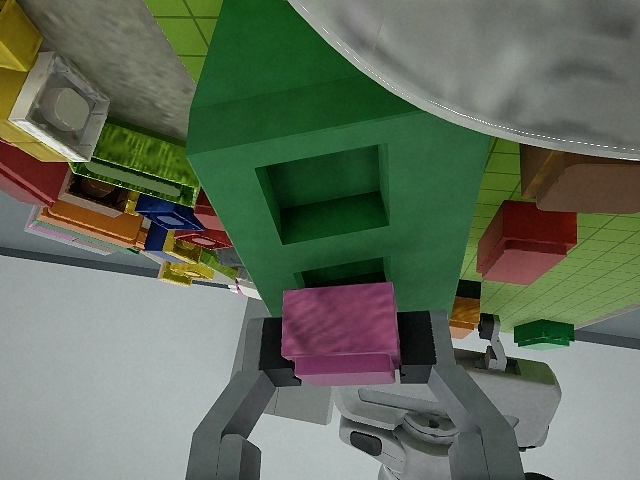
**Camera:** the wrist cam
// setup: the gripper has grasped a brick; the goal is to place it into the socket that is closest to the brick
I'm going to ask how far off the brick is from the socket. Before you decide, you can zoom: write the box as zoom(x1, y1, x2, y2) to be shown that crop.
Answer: zoom(150, 180, 410, 440)
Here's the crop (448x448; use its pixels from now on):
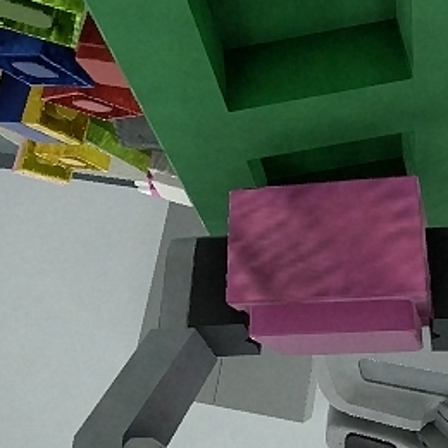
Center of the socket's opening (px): (337, 187)
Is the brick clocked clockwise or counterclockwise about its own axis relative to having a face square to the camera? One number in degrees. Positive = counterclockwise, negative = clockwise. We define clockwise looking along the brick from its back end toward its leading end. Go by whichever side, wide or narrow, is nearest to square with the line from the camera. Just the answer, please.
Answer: 8.9
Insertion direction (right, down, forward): [-0.12, -0.80, 0.59]
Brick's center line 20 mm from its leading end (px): (340, 321)
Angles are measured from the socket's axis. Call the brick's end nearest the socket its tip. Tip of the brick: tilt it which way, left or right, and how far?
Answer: 7.8° to the left
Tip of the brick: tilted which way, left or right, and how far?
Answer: 7.8° to the right
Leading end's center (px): (336, 209)
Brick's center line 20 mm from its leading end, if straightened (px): (354, 314)
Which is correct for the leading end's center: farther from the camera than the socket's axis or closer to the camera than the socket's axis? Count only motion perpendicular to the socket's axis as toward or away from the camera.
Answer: Closer
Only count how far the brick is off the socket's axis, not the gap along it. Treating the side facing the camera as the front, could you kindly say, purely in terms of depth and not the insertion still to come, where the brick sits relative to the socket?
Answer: In front of it
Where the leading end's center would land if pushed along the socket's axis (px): (327, 156)
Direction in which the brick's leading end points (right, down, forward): [-0.01, -0.90, 0.43]
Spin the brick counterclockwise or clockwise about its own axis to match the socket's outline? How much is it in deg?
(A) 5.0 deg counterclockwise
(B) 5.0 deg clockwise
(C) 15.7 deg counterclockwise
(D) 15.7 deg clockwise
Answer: B
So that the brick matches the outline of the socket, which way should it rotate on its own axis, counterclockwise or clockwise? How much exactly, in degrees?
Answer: Clockwise, 5.0 deg
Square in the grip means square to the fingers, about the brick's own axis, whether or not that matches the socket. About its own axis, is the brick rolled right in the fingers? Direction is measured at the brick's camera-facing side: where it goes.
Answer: No
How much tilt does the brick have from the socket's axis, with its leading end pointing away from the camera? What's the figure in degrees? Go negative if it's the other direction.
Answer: -10.5
